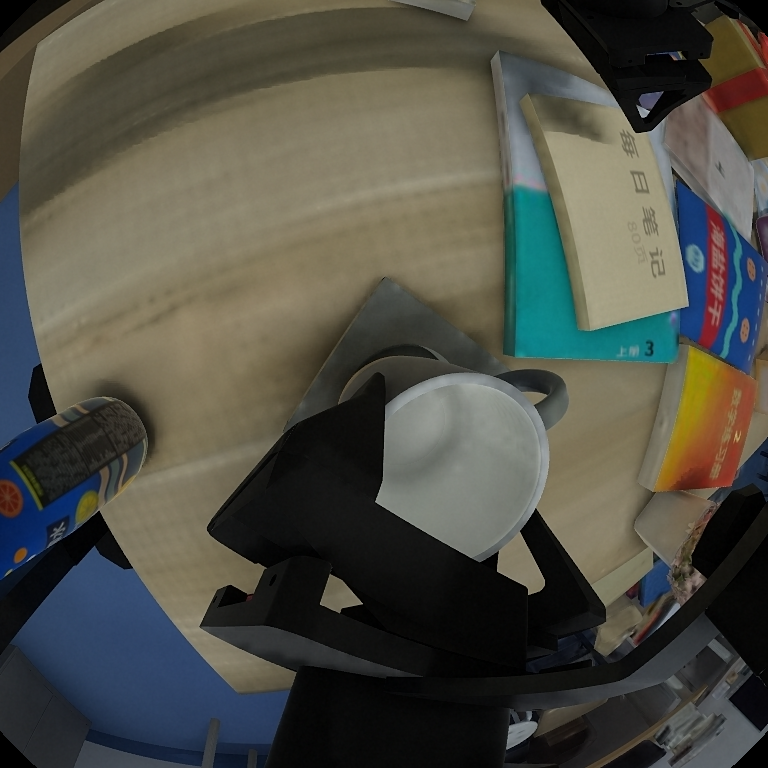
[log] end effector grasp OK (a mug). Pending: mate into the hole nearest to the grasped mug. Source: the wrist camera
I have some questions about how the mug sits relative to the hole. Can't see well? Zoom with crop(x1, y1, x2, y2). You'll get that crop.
crop(280, 300, 540, 560)
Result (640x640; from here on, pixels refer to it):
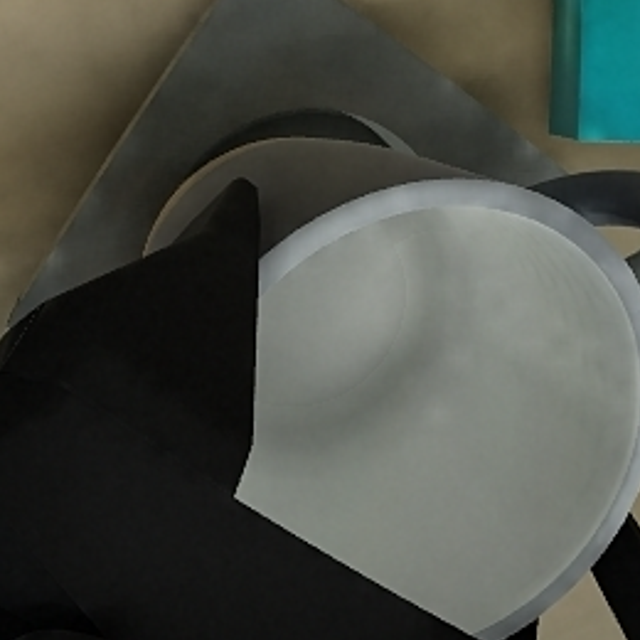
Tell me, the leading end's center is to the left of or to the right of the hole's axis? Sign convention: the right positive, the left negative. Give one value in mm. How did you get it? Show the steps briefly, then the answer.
Leading end at (285, 284), hole at (307, 261)
Gap along the axis ≈ 6.3 mm
Pushed straight in, it lands at (281, 278)
Its miss has a component of 26.4 px to the left
Scale that way ≈ 3.81 px/mm
Offset = 26.4 / 3.81 = 6.9 mm
Final answer: -6.9
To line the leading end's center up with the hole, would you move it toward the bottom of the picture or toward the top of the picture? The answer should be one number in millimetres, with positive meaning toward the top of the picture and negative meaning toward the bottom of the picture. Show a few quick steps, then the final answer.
Leading end at (285, 284), hole at (307, 261)
Gap along the axis ≈ 6.3 mm
Pushed straight in, it lands at (281, 278)
Its miss has a component of 15.8 px toward the bottom of the picture
Scale that way ≈ 3.75 px/mm
Offset = 15.8 / 3.75 = 4.2 mm
Final answer: 4.2
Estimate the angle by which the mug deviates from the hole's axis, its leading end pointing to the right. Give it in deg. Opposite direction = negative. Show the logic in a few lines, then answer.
Leading end at (285, 284)
50 mm back along its center line: (334, 347)
If it were straight, that would be at (329, 349)
The difference has a component of 5.5 px to the right
At about 4.94 px/mm, that's 5.5 / 4.94 = 1.1 mm
Its rear end leans asin(1.1 / 50) = 1° that way, so its leading end points to the left
Final answer: -1
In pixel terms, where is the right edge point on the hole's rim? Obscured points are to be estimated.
(452, 255)
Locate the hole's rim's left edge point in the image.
(153, 266)
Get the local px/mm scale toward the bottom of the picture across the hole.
3.8
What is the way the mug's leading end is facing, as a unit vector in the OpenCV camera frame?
[-0.16, -0.16, 0.97]
